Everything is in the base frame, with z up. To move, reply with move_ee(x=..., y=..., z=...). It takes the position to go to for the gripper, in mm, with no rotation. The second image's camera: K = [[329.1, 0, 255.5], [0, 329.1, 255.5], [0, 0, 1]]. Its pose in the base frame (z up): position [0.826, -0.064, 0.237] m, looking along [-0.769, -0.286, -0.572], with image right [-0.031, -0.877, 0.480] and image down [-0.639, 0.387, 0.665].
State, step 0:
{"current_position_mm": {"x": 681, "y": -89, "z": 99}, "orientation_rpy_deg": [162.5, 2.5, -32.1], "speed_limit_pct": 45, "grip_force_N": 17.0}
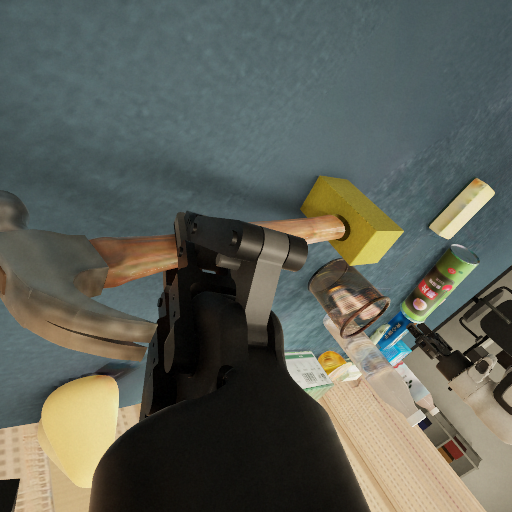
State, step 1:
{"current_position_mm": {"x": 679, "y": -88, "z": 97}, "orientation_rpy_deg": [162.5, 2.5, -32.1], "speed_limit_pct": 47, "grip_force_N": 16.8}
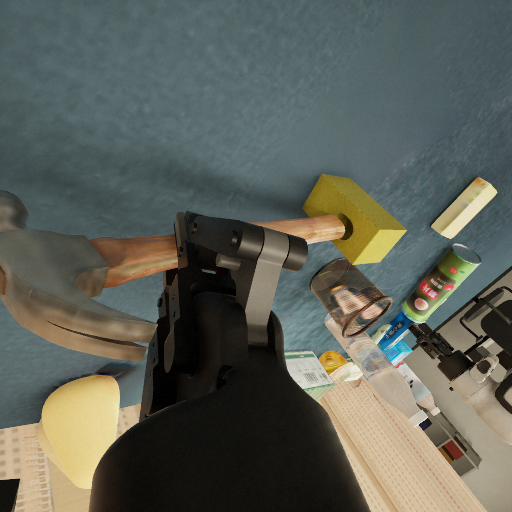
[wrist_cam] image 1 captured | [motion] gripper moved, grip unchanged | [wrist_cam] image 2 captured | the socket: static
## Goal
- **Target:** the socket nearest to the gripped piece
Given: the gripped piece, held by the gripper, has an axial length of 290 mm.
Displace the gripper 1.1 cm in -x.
move_ee(x=668, y=-88, z=97)
